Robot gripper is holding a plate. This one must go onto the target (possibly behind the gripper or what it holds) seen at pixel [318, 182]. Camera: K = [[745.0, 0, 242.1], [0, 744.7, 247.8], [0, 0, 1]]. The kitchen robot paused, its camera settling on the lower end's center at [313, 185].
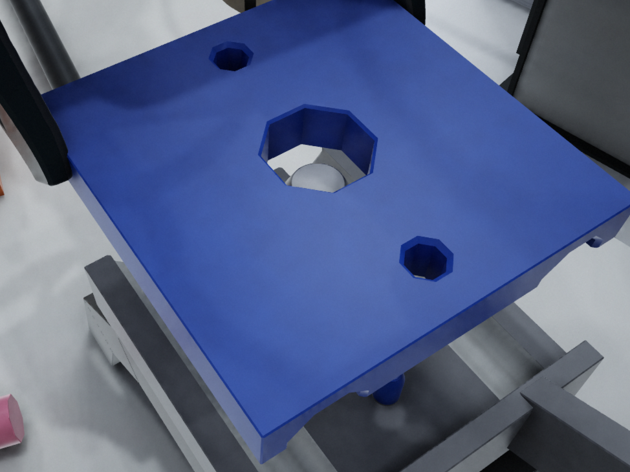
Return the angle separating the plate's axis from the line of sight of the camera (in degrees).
41°
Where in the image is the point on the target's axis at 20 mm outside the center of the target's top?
[324, 116]
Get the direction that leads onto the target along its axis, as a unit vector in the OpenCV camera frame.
[0.02, 0.59, 0.81]
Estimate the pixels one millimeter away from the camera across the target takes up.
3.4
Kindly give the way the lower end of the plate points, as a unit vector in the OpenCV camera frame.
[0.00, 0.58, 0.81]
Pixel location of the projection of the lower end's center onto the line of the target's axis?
[318, 177]
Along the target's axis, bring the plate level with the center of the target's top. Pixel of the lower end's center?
[313, 191]
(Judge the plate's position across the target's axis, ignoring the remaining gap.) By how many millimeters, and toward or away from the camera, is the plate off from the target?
2.5 mm toward the camera.
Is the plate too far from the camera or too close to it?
Too close to the camera, by 2.5 mm.
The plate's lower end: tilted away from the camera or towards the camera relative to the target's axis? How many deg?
Away, 1°
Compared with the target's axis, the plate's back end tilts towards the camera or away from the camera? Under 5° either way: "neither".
neither
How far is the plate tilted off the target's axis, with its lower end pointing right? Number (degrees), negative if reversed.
-2
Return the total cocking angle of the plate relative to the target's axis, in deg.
2°
